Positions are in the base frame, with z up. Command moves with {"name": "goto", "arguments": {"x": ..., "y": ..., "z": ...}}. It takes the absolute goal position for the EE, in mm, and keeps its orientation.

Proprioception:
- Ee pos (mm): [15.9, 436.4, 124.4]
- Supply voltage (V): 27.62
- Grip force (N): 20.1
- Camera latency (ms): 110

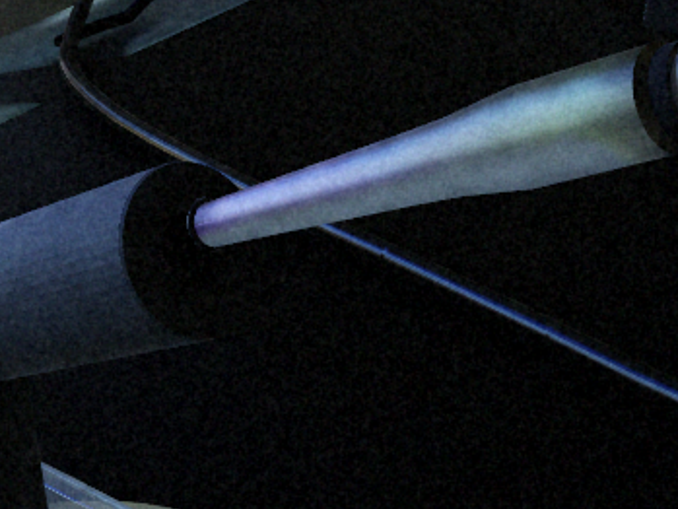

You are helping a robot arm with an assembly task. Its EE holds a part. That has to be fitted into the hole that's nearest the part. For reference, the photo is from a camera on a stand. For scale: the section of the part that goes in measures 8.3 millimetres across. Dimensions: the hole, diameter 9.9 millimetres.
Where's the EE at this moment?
[15.9, 436.4, 124.4]
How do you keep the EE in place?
{"name": "goto", "arguments": {"x": 15.9, "y": 436.4, "z": 124.4}}
